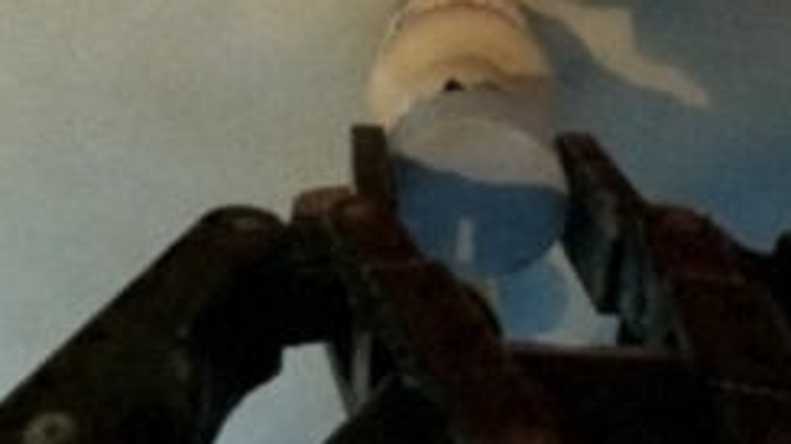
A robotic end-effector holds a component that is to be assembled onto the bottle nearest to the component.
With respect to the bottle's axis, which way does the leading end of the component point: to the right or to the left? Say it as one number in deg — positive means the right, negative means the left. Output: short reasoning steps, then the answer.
Leading end at (466, 168)
10 mm back along its center line: (469, 191)
If it were straight, that would be at (468, 185)
The difference has a component of 0.8 px to the right
At about 4.8 px/mm, that's 0.8 / 4.8 = 0.2 mm
Its tail end leans asin(0.2 / 10) = 1° that way, so its leading end points to the left
=> -1

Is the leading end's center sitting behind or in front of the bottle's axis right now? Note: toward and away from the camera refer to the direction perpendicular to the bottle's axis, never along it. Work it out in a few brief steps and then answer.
Leading end at (466, 168), bottle at (462, 130)
Gap along the axis ≈ 33.6 mm
Pushed straight on, it lands at (462, 121)
Its miss has a component of 8.5 px toward the viewer
Scale that way ≈ 3.53 px/mm
Offset = 8.5 / 3.53 = 2.4 mm
=> In front

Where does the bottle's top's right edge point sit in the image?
(523, 125)

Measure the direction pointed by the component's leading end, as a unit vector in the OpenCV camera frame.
[0.16, -0.41, 0.90]
